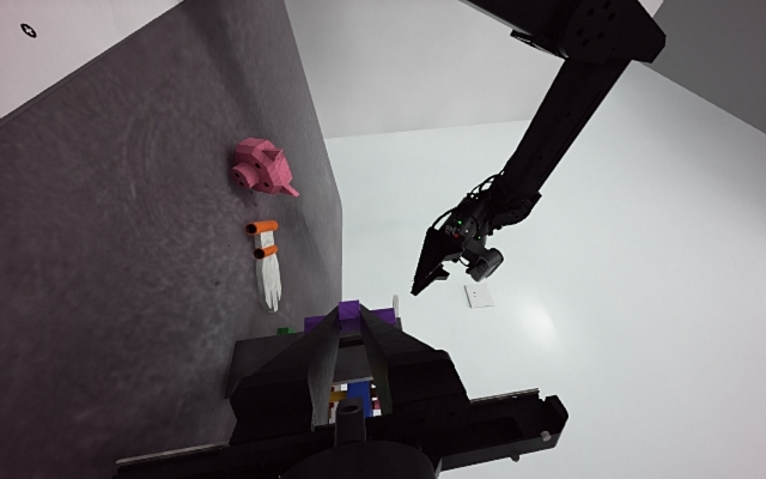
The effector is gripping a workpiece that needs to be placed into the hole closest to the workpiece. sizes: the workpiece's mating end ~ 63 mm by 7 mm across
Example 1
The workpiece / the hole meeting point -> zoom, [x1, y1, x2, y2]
[270, 240, 430, 400]
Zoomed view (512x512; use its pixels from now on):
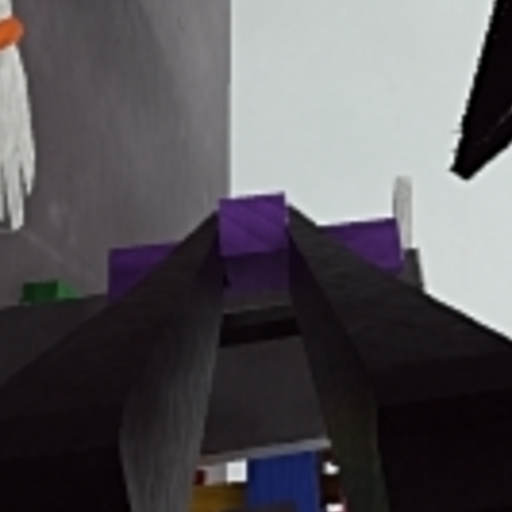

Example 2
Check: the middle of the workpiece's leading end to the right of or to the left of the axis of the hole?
right

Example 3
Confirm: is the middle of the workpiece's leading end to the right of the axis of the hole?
yes

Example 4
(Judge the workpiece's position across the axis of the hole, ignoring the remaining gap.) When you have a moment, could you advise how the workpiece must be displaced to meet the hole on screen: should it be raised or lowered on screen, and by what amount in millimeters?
Lowered, 4.5 mm

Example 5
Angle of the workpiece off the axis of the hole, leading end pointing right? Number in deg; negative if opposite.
-7

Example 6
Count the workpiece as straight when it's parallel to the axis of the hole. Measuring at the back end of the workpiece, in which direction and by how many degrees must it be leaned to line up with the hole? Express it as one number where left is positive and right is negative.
+7°
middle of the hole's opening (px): x=246, y=326
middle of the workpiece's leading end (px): x=264, y=305
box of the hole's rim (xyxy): [135, 294, 357, 360]
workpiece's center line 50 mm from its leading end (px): x=259, y=260
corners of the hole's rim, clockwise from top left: x=136, y=326, x=353, y=294, x=357, y=327, x=135, y=360
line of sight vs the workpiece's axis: 11°
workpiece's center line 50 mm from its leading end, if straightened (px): x=232, y=260
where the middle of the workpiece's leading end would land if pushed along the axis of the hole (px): x=268, y=310
